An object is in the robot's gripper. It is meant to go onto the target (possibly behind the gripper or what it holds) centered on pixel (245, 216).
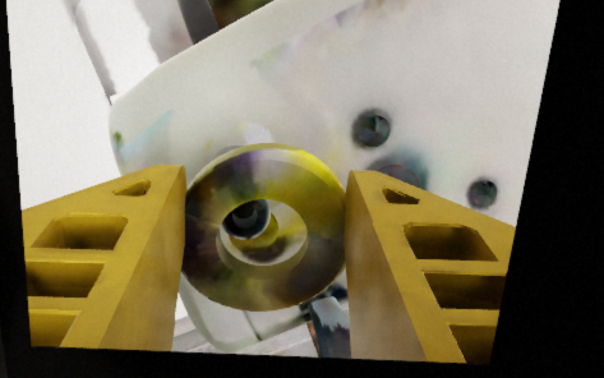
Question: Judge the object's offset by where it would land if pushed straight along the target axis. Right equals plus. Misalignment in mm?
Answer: 2.6 mm
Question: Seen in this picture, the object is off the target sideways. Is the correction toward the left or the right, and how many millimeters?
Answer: Toward the left, 2.6 mm
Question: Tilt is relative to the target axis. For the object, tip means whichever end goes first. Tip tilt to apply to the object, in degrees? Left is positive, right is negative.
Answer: +9°
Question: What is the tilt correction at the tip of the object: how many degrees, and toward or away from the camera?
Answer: 7° away from the camera
